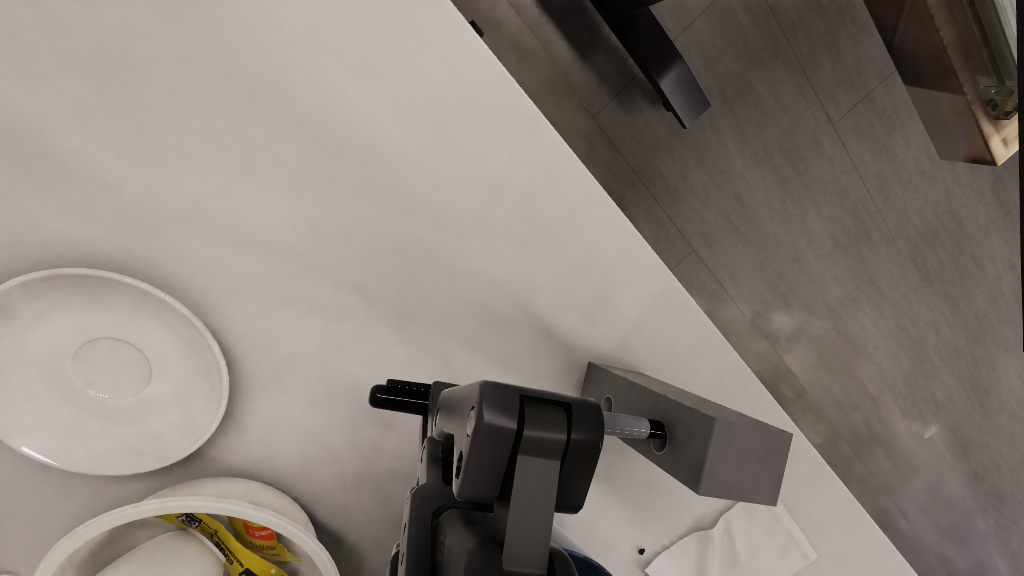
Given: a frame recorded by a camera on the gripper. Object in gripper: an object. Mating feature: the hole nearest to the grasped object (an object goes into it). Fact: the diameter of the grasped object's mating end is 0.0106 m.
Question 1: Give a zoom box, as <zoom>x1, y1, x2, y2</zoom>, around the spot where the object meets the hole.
<zoom>570, 360, 690, 480</zoom>
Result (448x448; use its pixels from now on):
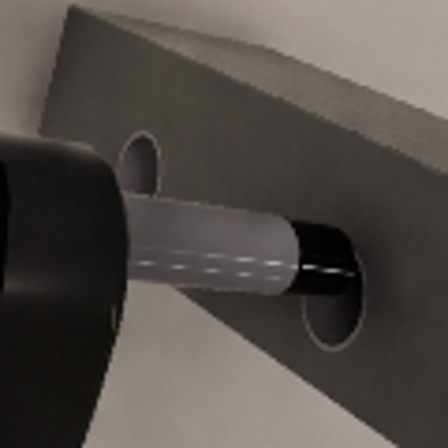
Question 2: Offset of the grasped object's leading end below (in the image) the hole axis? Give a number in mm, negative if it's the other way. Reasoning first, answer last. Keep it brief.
Leading end at (335, 262), hole at (333, 295)
Gap along the axis ≈ 1.4 mm
Pushed straight in, it lands at (344, 263)
Its miss has a component of 33.1 px toward the top of the picture
Scale that way ≈ 7.94 px/mm
Offset = 33.1 / 7.94 = 4.2 mm
So: -4.2
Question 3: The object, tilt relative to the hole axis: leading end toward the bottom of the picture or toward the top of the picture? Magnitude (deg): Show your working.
Leading end at (335, 262)
20 mm back along its center line: (205, 246)
If it were straight, that would be at (201, 237)
The difference has a component of 8.1 px toward the bottom of the picture
At about 8.16 px/mm, that's 8.1 / 8.16 = 1.0 mm
Its rear end leans asin(1.0 / 20) = 3° that way, so its leading end points toward the top of the picture
So: 3 degrees up
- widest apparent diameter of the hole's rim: 101 px
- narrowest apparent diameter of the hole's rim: 59 px
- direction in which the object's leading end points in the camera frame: [0.92, 0.20, 0.34]
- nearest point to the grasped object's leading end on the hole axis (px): (324, 293)
